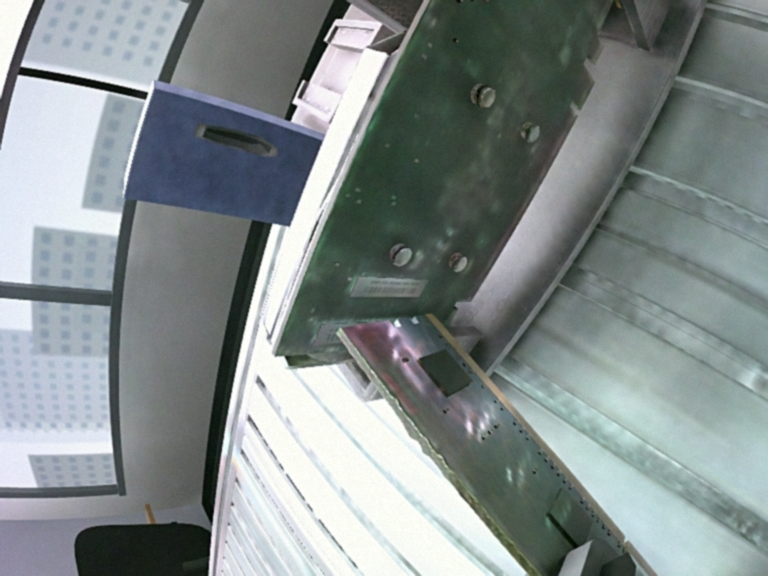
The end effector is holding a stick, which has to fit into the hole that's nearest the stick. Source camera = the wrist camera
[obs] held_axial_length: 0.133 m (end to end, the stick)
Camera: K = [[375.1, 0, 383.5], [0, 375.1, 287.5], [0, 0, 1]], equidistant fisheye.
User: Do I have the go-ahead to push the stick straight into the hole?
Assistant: Not yet. Tilt the stick's back end 4° to the left and 10° toward the top of the picture, pivoting on its leading end. Move the stick 2.3 mm toward the bottom of the picture. Then slide it straight in.
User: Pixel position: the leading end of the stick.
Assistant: (391, 321)
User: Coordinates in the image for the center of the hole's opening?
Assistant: (238, 140)
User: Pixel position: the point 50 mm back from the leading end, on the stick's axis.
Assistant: (552, 513)
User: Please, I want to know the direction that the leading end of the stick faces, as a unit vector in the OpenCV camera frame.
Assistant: [-0.58, -0.69, 0.44]
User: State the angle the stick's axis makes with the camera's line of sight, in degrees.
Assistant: 69°
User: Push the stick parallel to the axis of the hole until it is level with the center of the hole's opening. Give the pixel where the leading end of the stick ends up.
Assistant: (236, 135)
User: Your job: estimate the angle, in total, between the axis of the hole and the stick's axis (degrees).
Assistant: 11°
